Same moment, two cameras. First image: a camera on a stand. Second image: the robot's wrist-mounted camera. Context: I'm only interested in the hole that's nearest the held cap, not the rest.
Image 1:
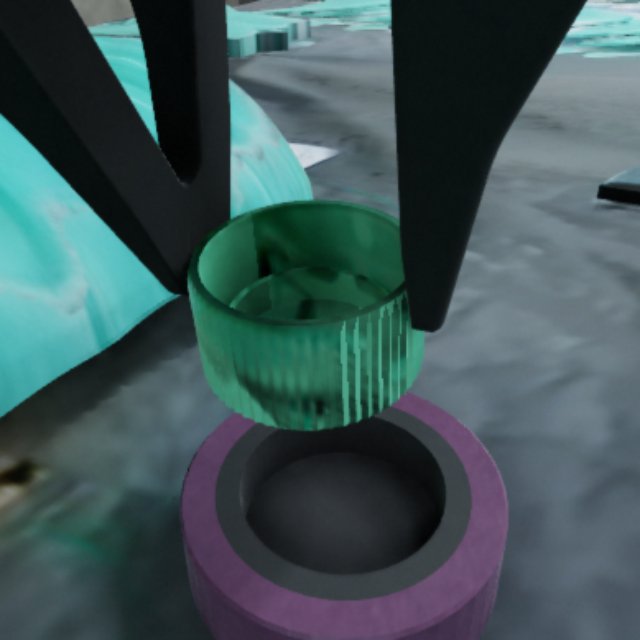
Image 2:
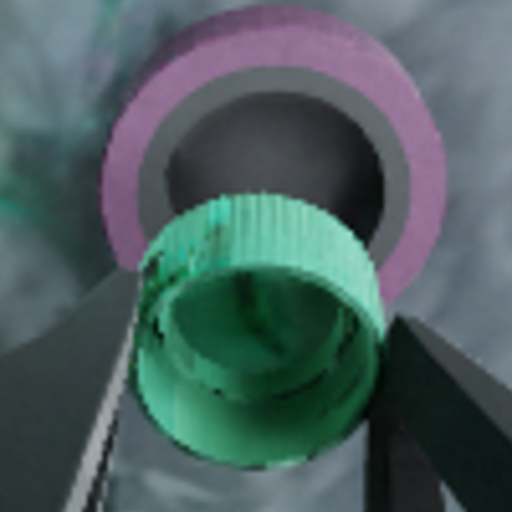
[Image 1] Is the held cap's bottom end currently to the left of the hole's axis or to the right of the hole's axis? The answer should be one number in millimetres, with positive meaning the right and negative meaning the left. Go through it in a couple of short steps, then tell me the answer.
Leading end at (313, 352), hole at (342, 482)
Gap along the axis ≈ 27.8 mm
Pushed straight in, it lands at (316, 490)
Its miss has a component of 25.9 px to the left
Scale that way ≈ 6.06 px/mm
Offset = 25.9 / 6.06 = 4.3 mm
=> -4.3
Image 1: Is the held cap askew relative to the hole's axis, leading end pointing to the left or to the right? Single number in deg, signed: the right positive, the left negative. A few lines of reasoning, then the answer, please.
Leading end at (313, 352)
10 mm back along its center line: (309, 296)
If it were straight, that would be at (311, 294)
The difference has a component of 2.7 px to the left
At about 7.27 px/mm, that's 2.7 / 7.27 = 0.4 mm
Its rear end leans asin(0.4 / 10) = 2° that way, so its leading end points to the right
=> 2
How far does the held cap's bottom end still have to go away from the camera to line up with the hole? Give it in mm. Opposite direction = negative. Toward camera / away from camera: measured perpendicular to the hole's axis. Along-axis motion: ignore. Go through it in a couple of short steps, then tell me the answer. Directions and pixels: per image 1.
Image 1: leading end at (313, 352), hole at (342, 482)
Image 2: leading end at (255, 296), hole at (274, 197)
Let g be the gap along the axis, d the offset away from image 1's camera, and s the offset to the right in image 1
s ≈ -4.3 mm
In image 1 it looks 17.6 mm out along the axis: 0.68 g + 0.73 d + 0.02 s = 17.6
In image 2 it looks 12.5 mm out along the axis: 0.4 g - 0.92 d + 0.03 s = 12.5
Solving: g = 27.8 mm, d = -1.6 mm
=> 1.6
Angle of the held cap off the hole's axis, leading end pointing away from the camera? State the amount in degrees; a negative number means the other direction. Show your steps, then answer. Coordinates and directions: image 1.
If it were straight, the held cap would be seen about 53° from end-on
It's seen about 49° from end-on
Its rear end leans 53 - 49 = 4° nearer to the camera, so its leading end points further from the camera
=> 4
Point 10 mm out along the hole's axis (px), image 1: (342, 437)
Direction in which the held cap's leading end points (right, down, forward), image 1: [0.06, 0.85, 0.52]
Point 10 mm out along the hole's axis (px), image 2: (278, 225)
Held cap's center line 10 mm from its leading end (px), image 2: (256, 340)
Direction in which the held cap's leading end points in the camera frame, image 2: [-0.04, -0.37, 0.93]
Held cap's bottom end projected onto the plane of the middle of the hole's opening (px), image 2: (247, 210)
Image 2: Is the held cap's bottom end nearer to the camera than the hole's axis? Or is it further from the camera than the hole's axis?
Further
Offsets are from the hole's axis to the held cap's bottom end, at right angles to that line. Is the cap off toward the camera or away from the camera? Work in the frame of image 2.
away from the camera
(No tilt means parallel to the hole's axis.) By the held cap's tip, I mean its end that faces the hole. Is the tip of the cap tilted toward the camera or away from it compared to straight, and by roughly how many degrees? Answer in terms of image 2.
Toward the camera, 4°
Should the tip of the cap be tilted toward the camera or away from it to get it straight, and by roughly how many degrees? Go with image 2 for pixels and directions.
Away from the camera, 4°
